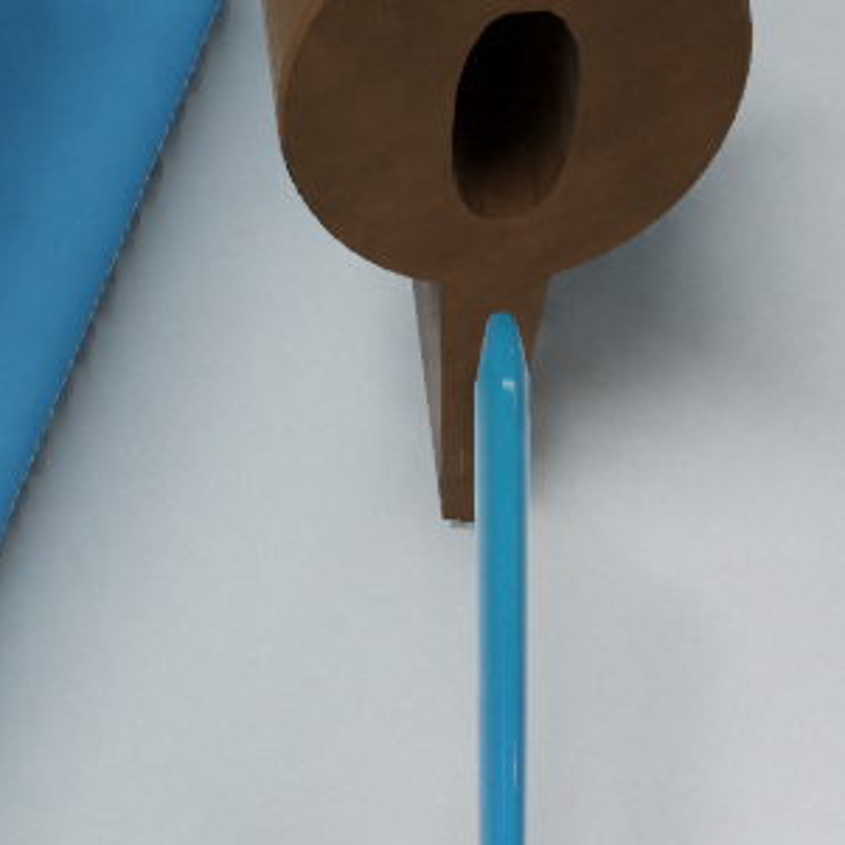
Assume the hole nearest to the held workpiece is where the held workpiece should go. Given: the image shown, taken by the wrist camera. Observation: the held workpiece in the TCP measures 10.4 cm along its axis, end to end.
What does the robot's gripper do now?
Tilt the held workpiece's rear end 8° right and 9° towards the camera, pivoting on its leading end. Shift the held workpiece 2.6 mm right and 4.1 mm towards the camera. Then slide it straight in.
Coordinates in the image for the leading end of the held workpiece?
(500, 322)
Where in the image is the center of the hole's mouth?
(514, 126)
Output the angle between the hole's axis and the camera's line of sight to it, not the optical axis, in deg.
52°
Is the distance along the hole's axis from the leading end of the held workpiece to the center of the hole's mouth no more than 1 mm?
No
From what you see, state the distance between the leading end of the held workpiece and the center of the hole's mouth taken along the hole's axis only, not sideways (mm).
10.3 mm
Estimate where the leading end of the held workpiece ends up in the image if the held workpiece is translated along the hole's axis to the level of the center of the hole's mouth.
(483, 179)
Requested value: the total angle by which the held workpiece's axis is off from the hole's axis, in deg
12°
